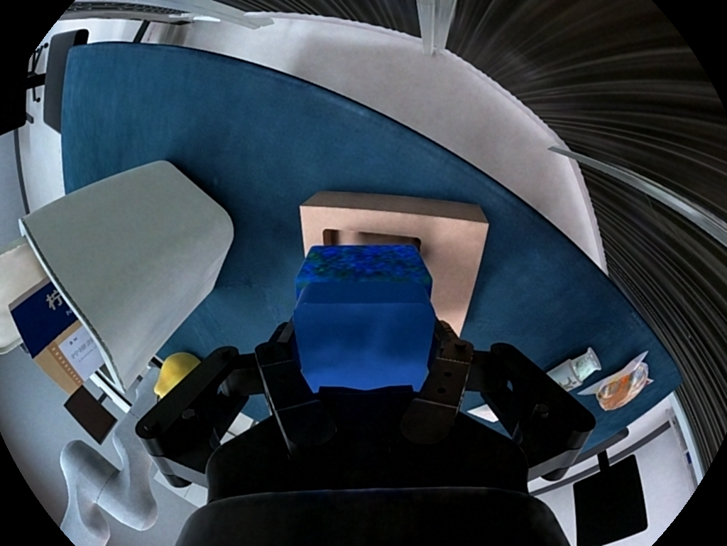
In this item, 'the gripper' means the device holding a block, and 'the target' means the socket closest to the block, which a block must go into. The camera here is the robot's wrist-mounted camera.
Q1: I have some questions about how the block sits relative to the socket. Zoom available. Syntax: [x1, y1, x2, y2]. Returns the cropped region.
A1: [270, 190, 480, 400]
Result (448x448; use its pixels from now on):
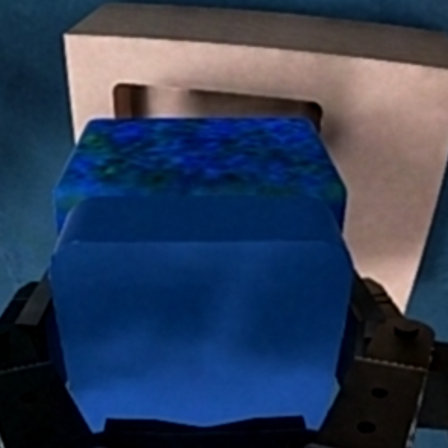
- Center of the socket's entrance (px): (213, 182)
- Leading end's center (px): (199, 219)
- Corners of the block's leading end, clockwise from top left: (83, 118), (314, 117), (297, 302), (102, 303)
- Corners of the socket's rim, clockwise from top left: (111, 82), (324, 102), (302, 271), (125, 245)
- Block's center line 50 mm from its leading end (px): (201, 327)
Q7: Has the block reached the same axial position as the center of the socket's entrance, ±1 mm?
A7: No
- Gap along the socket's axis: 20.0 mm
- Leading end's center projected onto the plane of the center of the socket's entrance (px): (213, 183)
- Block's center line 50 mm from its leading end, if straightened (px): (152, 342)
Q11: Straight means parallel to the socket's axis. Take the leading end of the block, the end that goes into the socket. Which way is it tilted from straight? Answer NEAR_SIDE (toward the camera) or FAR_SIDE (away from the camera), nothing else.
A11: FAR_SIDE
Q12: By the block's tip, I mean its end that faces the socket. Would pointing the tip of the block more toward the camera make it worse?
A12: No
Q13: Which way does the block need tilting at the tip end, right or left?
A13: Right
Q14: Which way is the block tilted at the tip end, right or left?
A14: Left
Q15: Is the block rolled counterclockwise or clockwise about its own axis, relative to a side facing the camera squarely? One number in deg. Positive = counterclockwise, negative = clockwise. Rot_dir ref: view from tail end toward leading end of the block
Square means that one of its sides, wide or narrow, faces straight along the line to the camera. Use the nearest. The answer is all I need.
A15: -1
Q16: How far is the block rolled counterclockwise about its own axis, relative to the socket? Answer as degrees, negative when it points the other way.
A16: 1
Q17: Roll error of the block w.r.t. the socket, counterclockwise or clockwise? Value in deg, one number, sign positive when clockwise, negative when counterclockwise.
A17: -1
